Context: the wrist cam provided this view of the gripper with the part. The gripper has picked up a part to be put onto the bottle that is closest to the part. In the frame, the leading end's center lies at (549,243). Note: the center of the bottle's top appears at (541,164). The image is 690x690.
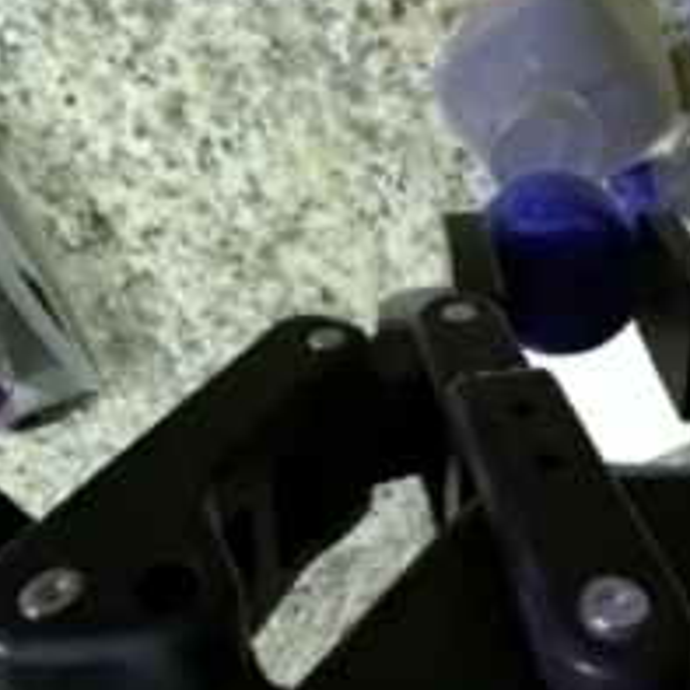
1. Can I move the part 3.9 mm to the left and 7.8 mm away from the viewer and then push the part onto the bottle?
No. Tilt the part's rear end 11° to the left and 3° away from the viewer, pivoting on its leading end. Then make that move, and guide it straight on.

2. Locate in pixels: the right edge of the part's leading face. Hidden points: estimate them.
(628,247)

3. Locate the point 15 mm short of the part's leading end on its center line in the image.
(562,279)
